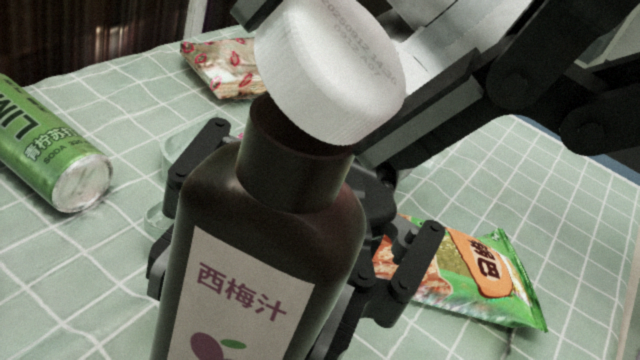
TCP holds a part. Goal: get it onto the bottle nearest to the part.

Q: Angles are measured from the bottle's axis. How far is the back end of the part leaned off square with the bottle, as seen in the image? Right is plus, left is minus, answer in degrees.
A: 25°
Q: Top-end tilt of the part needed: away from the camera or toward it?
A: The top end needs tilting 11° away from the camera.
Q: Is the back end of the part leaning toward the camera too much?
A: Yes
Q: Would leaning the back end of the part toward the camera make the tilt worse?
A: Yes
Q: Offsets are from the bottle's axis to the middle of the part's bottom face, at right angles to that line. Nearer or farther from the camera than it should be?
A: nearer
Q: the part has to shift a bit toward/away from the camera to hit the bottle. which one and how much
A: away, 2.4 mm
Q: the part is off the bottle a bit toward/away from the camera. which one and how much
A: toward, 2.4 mm
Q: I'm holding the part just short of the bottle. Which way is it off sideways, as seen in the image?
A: Left.
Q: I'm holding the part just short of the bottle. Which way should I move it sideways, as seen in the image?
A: Right.
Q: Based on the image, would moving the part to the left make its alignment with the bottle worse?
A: Yes
